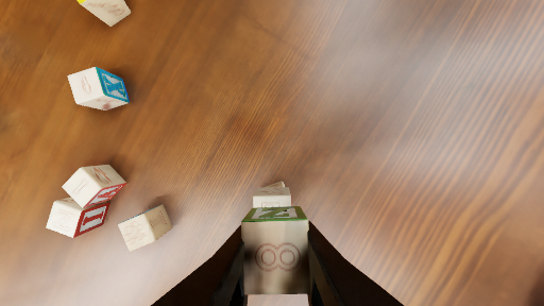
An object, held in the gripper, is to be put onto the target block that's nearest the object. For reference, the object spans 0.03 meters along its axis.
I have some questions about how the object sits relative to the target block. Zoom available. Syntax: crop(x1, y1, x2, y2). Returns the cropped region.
crop(190, 150, 330, 290)
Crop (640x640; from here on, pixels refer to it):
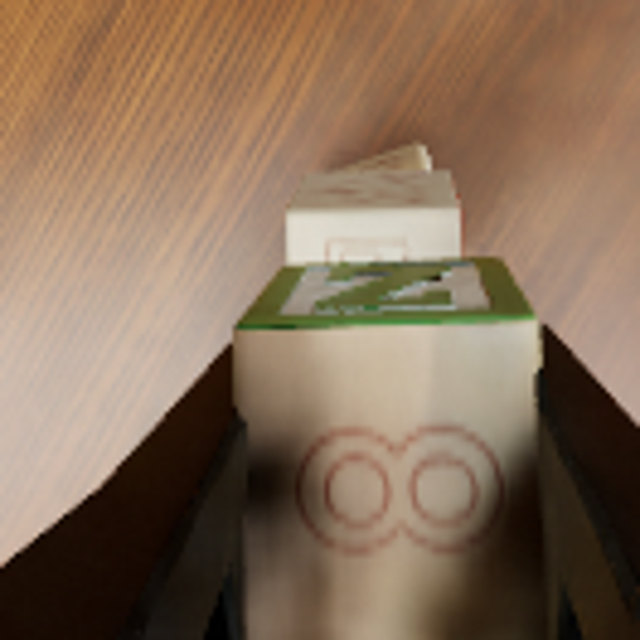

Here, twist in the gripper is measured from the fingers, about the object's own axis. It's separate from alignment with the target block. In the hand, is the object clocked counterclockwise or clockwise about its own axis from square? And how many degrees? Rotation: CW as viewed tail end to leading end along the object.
2.1° counterclockwise

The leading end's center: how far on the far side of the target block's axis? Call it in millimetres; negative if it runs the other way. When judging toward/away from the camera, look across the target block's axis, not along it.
-1.0

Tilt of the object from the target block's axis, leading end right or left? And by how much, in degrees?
1.4° right

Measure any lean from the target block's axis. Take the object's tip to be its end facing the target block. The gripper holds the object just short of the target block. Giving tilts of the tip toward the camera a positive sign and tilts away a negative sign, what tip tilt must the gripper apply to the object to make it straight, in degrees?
+8.3°

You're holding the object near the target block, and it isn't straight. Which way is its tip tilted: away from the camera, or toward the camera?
away

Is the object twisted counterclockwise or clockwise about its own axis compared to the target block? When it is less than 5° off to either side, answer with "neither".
neither
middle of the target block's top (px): (374, 294)
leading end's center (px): (396, 375)
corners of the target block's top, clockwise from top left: (283, 211), (462, 208), (465, 378), (287, 379)
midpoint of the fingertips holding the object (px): (394, 371)
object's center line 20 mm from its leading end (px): (393, 440)
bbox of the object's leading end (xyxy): [281, 255, 517, 497]
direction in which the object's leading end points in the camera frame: [0.05, 0.12, 0.99]
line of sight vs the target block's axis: 21.8°
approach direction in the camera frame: [0.03, -0.03, 1.00]
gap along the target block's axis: 29.4 mm
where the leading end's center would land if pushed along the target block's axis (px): (396, 290)
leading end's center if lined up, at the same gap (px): (368, 380)
